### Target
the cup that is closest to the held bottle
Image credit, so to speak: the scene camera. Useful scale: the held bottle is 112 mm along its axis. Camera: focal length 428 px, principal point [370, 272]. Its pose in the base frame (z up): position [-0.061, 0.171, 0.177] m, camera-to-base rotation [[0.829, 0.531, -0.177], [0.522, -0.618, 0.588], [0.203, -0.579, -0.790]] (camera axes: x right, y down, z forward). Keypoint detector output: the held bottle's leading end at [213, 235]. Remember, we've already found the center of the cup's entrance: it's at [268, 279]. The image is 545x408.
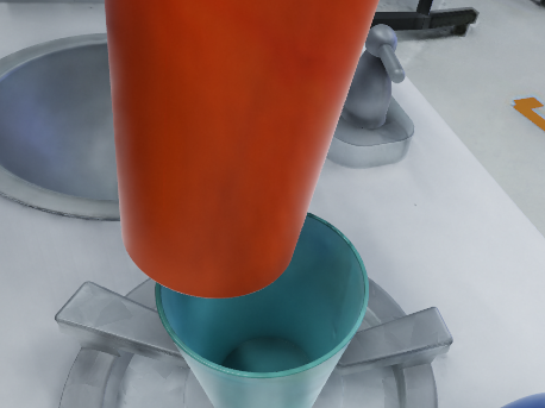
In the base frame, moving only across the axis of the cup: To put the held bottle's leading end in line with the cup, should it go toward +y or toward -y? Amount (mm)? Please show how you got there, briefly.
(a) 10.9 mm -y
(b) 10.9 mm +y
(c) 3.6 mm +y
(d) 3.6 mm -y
Move to the right ≈ 11.4 mm, along [0.71, 0.70, 0.00]
Move further from the camera ≈ -6.2 mm, along [-0.70, 0.71, 0.00]
y: 11.4 × 0.7 + -6.2 × 0.71 = 3.6 mm
Answer: c
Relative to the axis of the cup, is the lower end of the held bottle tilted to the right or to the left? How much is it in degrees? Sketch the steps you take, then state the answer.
Lower end at [213, 235]
30 mm back along its center line: [230, 116]
If it were straight, that would be at [198, 117]
The difference has a component of 32.3 px to the right
At about 6.36 px/mm, that's 32.3 / 6.36 = 5.1 mm
Its tail end leans asin(5.1 / 30) = 10° that way, so its lower end points to the left
Answer: 10 degrees left
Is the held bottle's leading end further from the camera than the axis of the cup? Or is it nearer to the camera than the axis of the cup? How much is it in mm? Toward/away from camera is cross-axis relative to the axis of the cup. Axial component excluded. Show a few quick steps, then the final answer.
Lower end at [213, 235], cup at [268, 279]
Gap along the axis ≈ 9.0 mm
Pushed straight in, it lands at [217, 260]
Its miss has a component of 21.2 px further from the camera
Scale that way ≈ 3.44 px/mm
Offset = 21.2 / 3.44 = 6.2 mm
Answer: 6.2 mm further
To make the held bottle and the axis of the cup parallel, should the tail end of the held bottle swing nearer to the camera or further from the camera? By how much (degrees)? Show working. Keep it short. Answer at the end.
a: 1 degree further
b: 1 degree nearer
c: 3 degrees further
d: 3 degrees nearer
If it were straight, the held bottle would be seen about 40° from end-on
It's seen about 43° from end-on
Its tail end leans 43 - 40 = 3° further from the camera, so its lower end points nearer to the camera
Answer: d
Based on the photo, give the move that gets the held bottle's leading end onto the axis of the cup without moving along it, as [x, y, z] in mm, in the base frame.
[12.4, 3.6, 0.0]
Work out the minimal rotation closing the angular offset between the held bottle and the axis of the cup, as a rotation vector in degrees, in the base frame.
[8, -5, 0]
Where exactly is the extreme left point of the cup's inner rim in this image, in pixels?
[160, 285]
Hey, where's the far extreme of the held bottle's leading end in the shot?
[212, 182]
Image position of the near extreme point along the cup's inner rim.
[277, 371]
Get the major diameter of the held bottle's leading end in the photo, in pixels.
172
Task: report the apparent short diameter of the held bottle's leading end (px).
118
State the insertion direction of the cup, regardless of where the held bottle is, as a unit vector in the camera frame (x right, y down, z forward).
[-0.20, 0.58, 0.79]
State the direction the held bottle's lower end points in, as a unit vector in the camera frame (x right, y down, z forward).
[-0.35, 0.61, 0.71]
